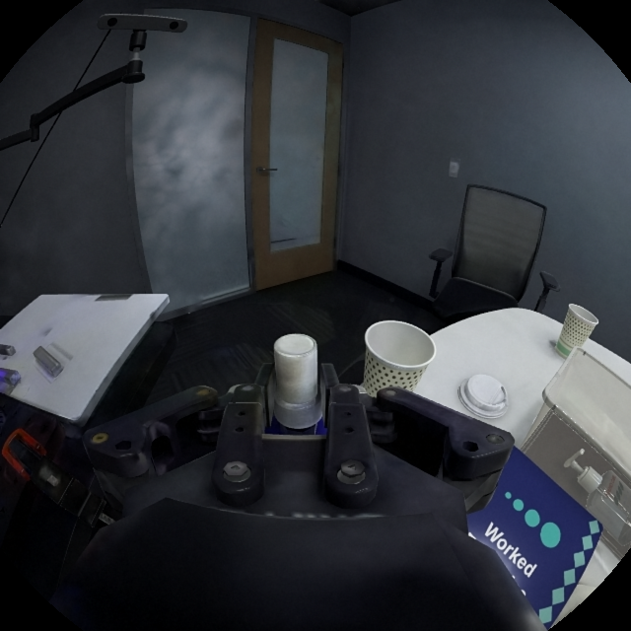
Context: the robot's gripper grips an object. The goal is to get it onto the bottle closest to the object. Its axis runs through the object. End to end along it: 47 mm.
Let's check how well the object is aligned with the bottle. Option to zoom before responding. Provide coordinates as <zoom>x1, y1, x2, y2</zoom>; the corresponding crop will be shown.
<zoom>230, 300, 390, 460</zoom>
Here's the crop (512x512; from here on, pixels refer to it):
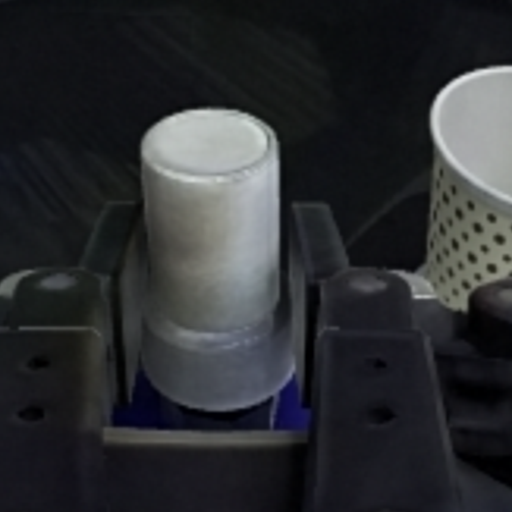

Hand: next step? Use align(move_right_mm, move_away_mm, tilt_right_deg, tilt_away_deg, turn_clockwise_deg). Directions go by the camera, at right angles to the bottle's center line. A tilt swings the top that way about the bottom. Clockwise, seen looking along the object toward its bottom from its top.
align(0.0, -0.3, 2, -5, 0)
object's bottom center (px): [219, 354]
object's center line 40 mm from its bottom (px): [211, 177]
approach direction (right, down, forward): [-0.04, 0.86, 0.51]
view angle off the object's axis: 44°
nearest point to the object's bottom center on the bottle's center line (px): [219, 355]
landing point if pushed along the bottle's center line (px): [219, 372]
